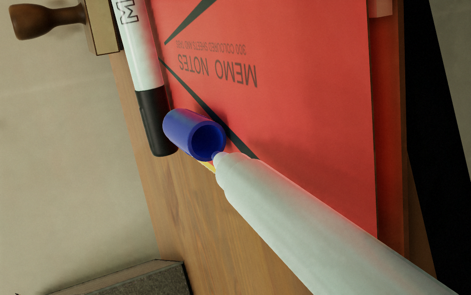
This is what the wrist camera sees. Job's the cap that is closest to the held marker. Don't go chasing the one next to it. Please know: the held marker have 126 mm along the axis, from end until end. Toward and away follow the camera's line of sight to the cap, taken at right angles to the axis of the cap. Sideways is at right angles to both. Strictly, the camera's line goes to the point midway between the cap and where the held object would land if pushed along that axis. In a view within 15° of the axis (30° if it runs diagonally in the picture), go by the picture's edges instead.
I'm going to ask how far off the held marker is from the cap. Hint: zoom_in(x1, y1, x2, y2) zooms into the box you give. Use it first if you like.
zoom_in(130, 90, 270, 230)
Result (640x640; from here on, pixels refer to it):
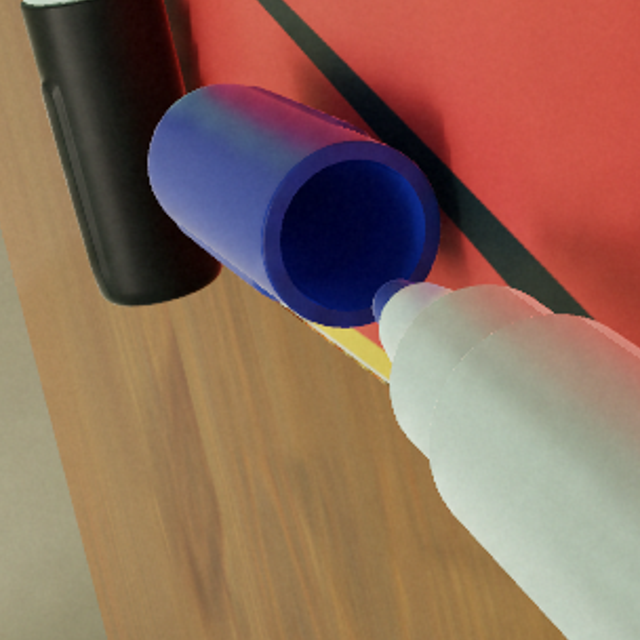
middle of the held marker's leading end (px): (394, 302)
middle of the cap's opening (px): (353, 235)
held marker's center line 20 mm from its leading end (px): (490, 385)
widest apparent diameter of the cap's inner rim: 155 px
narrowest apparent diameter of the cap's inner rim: 140 px
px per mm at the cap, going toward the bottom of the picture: 12.7
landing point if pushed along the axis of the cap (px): (317, 253)
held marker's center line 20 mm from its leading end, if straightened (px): (515, 378)
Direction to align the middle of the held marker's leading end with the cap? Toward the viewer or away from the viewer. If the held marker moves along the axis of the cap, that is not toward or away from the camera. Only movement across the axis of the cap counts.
away
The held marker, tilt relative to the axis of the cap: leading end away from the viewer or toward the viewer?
away
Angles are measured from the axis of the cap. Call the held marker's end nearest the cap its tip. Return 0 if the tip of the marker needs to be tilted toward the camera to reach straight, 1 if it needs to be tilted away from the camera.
0
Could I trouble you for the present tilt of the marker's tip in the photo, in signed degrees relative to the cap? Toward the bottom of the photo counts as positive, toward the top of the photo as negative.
-3°
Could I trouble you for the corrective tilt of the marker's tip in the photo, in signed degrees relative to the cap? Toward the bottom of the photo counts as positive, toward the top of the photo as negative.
+3°
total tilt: 5°
